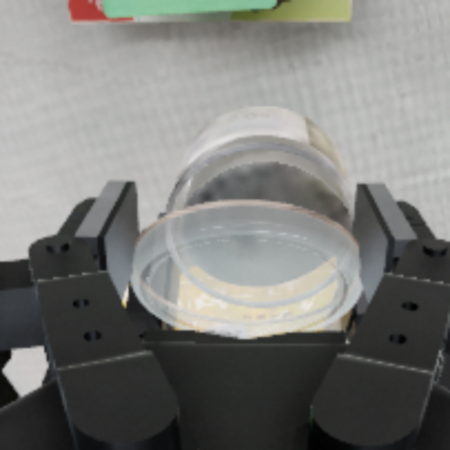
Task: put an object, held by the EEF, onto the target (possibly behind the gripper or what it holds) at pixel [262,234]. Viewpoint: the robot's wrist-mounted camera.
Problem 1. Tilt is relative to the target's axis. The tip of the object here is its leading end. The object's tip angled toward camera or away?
toward
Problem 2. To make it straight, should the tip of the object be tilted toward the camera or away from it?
The tip should be tilted 22° away from the camera.
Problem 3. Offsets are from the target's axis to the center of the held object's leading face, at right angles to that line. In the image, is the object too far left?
Yes
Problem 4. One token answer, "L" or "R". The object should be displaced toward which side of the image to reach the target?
R
